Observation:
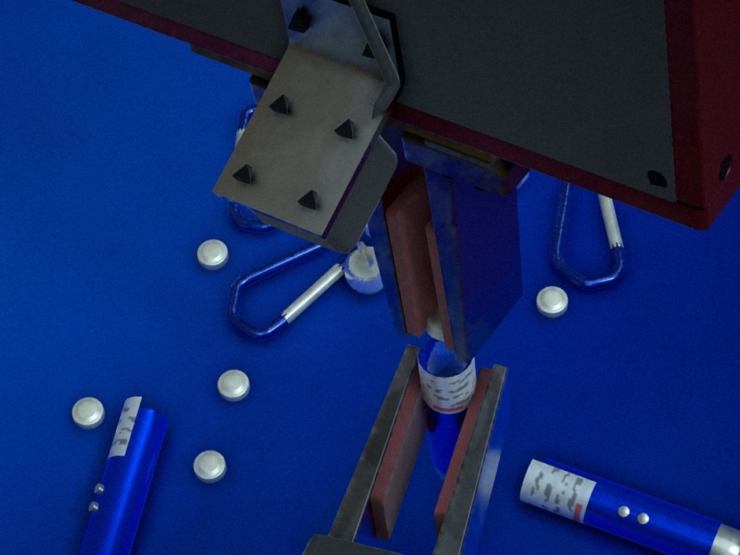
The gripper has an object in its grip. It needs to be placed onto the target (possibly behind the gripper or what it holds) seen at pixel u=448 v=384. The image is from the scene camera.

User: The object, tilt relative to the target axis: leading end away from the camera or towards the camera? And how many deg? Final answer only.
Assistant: towards, 24°

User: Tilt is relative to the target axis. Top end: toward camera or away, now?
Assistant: away

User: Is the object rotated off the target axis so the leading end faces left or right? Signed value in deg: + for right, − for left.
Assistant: -6

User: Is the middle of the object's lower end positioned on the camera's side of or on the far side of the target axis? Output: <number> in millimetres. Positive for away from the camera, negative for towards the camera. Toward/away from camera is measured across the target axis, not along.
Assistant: -2

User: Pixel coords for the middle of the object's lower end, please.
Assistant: [445, 330]

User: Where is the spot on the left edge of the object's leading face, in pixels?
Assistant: [426, 330]

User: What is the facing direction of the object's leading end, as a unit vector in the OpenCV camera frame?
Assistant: [-0.02, 0.81, 0.58]

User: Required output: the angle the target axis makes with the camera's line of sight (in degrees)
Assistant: 27°

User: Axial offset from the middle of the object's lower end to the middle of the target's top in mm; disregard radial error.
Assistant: 32 mm

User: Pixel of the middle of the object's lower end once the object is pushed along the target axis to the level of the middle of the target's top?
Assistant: [450, 392]

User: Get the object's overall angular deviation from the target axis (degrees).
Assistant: 25°
